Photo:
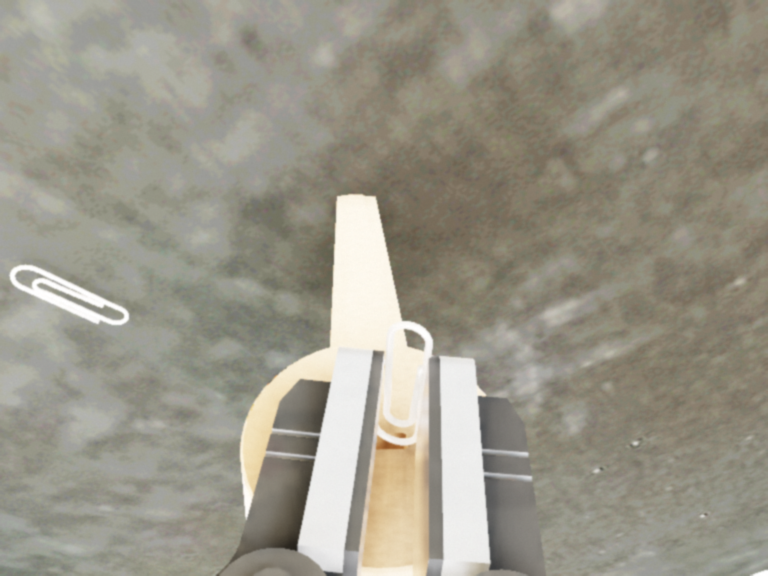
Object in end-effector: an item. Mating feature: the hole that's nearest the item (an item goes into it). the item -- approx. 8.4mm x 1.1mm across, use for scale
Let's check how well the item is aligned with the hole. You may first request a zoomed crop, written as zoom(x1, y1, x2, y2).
zoom(310, 290, 480, 460)
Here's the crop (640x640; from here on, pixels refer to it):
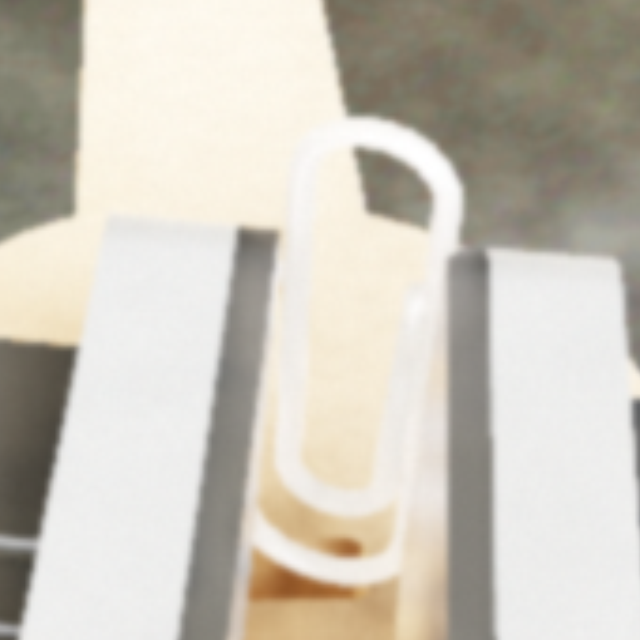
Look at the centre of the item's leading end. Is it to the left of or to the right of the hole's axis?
Right
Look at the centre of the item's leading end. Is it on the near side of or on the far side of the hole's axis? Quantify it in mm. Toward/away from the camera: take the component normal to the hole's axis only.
Near side, 0.3 mm
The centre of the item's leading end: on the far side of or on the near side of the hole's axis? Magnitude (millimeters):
Near side, 0.3 mm
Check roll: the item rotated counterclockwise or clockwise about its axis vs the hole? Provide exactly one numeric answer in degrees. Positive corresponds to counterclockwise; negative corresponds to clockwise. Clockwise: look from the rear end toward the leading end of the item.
-22
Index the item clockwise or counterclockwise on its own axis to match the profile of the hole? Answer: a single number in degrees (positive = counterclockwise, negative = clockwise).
+22
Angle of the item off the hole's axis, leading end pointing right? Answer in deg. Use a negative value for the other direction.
+1
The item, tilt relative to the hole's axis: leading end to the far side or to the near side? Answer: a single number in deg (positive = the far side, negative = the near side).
0
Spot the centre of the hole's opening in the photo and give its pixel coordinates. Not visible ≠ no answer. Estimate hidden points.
(252, 569)
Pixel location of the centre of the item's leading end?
(317, 573)
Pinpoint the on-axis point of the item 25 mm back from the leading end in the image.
(360, 196)
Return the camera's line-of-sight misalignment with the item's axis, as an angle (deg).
34°
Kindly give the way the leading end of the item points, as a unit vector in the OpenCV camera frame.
[-0.06, 0.71, 0.70]
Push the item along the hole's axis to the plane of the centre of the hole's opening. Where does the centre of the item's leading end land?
(315, 584)
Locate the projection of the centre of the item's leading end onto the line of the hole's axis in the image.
(254, 558)
